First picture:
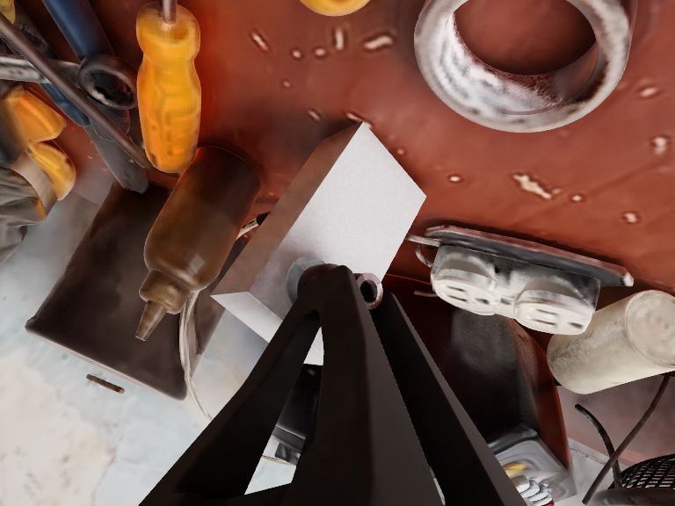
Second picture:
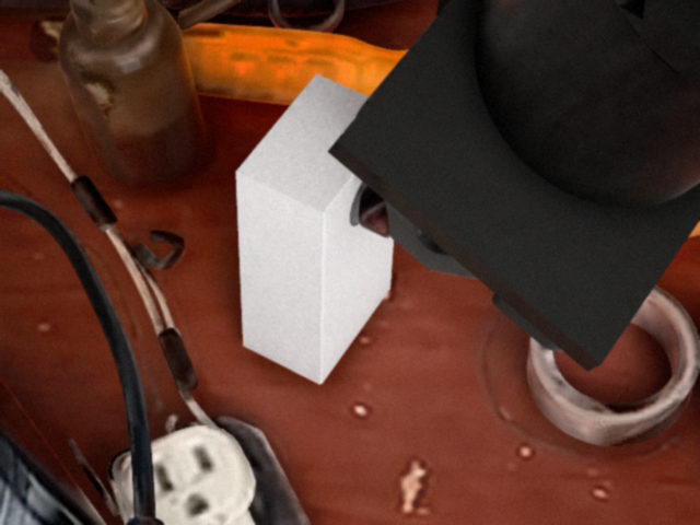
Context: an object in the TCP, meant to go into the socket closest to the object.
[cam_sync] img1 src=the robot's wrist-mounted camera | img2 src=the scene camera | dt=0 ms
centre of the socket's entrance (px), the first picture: (312, 286)
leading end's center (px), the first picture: (316, 291)
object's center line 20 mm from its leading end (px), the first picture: (359, 292)
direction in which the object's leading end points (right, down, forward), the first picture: [-0.62, 0.04, 0.79]
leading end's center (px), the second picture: (371, 196)
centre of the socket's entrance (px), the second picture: (368, 192)
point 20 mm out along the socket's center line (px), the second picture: (437, 224)
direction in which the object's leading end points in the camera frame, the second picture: [-0.83, -0.42, 0.36]
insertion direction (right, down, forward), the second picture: [-0.86, -0.41, 0.29]
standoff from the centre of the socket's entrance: 2 mm
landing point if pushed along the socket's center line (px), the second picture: (365, 193)
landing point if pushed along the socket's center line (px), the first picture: (313, 291)
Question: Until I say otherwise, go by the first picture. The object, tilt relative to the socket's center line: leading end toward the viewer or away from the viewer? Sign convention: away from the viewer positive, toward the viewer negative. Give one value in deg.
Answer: -1
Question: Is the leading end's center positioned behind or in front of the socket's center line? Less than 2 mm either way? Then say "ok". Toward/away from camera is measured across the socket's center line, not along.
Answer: ok
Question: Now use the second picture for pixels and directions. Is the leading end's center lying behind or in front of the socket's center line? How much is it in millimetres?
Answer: in front, 2 mm
